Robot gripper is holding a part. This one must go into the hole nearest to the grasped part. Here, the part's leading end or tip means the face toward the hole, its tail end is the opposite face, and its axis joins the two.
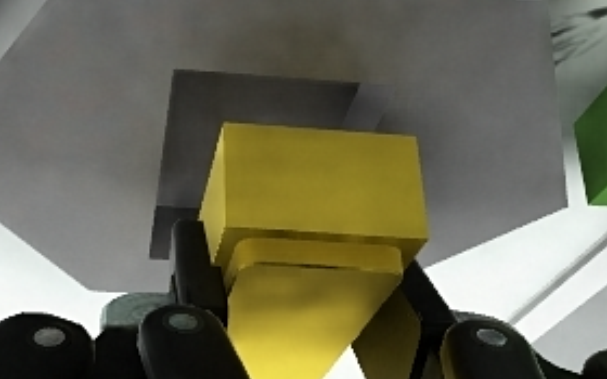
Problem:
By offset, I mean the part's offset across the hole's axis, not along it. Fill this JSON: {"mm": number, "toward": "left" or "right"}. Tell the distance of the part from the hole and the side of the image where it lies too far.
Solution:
{"mm": 5, "toward": "right"}
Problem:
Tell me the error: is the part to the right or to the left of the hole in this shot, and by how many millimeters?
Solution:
To the right, 5 millimeters
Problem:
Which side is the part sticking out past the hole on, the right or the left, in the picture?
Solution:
right
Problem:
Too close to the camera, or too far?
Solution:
Too far.
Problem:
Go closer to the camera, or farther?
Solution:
Closer.
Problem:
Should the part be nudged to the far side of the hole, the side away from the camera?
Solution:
No
